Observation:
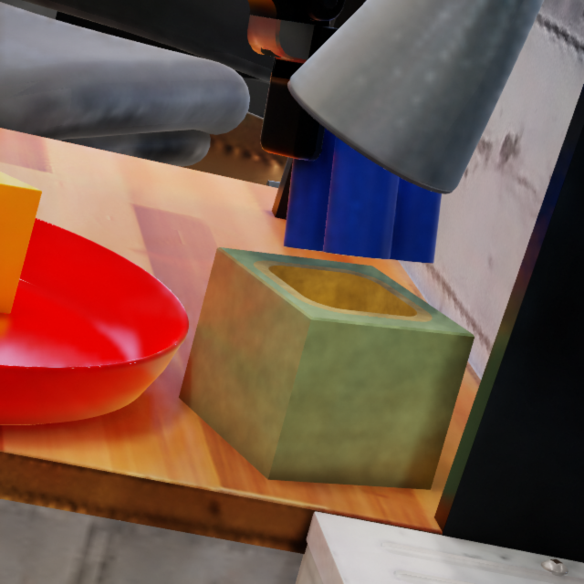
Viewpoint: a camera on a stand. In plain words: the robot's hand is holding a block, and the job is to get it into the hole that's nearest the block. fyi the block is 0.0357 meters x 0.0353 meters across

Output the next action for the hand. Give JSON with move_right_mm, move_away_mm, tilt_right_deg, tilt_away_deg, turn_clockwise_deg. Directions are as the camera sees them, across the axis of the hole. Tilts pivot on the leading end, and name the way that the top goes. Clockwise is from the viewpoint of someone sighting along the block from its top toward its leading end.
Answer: {"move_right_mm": -1.6, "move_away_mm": 1.6, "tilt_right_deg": 9, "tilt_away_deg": -11, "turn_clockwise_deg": 10}
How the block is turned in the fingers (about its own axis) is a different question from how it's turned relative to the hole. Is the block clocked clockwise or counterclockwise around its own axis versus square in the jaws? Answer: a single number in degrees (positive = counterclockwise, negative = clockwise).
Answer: +5
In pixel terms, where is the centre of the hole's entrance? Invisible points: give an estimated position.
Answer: [342, 290]
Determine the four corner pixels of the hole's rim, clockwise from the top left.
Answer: [258, 262], [365, 275], [428, 318], [317, 306]
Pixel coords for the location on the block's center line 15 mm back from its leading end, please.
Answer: [364, 202]
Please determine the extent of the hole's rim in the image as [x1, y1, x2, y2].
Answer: [258, 262, 428, 318]
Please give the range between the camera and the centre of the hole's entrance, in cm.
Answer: 64.5 cm
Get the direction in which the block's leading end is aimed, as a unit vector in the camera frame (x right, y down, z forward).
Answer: [-0.11, 0.99, 0.04]
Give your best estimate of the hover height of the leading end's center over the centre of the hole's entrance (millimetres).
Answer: 11.6
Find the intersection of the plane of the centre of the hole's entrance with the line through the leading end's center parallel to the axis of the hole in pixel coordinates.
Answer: [348, 293]
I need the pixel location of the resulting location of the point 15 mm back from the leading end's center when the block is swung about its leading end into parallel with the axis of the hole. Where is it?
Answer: [372, 205]
